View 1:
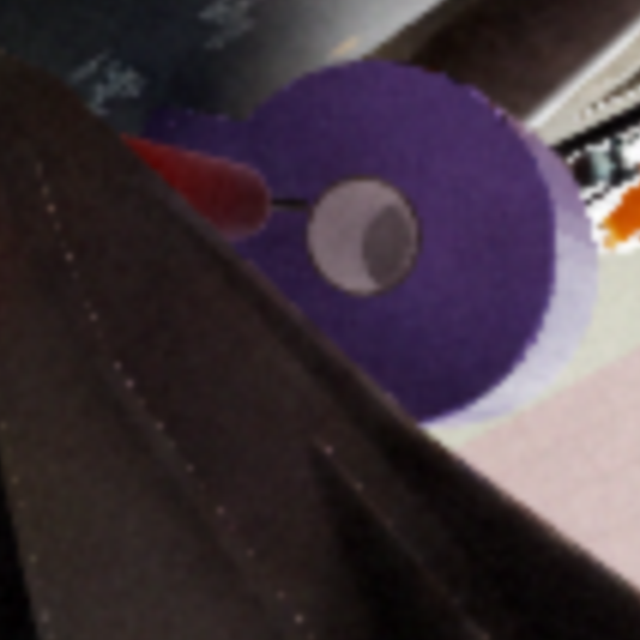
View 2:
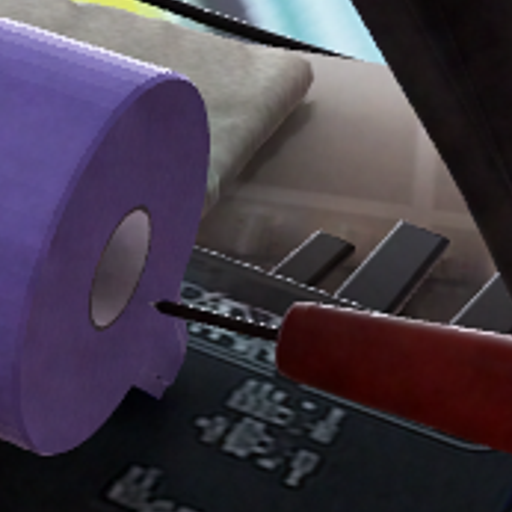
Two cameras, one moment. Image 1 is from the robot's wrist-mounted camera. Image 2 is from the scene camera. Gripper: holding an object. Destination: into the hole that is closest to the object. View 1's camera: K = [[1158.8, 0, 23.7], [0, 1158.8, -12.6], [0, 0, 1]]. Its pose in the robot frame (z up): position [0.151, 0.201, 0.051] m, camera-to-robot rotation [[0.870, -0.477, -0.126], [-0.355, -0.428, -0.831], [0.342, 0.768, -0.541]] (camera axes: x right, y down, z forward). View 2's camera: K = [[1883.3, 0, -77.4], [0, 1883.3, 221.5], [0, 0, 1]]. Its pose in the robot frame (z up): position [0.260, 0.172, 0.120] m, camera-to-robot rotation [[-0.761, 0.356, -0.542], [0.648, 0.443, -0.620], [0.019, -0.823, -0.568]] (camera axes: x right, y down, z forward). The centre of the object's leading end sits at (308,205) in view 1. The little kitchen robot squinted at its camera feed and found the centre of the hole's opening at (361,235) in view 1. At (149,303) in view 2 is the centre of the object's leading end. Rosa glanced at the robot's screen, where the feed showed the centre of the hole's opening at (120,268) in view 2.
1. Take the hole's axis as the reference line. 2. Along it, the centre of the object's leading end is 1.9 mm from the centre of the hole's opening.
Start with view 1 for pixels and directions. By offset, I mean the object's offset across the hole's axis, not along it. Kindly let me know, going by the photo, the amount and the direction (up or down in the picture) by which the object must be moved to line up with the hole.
Down, 1.4 mm
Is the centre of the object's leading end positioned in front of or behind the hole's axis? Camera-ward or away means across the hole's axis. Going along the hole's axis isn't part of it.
Behind
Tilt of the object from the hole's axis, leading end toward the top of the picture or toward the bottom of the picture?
Up
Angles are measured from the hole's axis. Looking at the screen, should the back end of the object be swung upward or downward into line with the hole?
upward
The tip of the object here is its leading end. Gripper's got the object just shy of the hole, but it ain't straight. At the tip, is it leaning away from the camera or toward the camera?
Toward
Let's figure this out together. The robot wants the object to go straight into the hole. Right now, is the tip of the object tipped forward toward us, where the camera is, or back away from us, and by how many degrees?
Forward toward us, 3 degrees.
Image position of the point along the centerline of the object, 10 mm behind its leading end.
(259,202)
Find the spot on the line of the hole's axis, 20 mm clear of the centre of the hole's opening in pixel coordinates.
(279,211)
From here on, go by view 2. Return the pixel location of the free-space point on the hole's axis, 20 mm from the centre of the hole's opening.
(322,344)
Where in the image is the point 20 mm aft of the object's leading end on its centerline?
(357,356)
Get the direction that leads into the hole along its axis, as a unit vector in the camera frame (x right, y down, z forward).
[-0.84, -0.32, 0.44]
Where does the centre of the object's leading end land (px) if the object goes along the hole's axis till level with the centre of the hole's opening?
(130,296)
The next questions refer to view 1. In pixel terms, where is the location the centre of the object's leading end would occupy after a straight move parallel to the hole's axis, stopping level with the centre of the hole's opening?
(315,207)
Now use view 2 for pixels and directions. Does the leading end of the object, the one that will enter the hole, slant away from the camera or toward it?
toward
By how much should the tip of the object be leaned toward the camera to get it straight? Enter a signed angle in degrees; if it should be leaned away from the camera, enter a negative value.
-4°
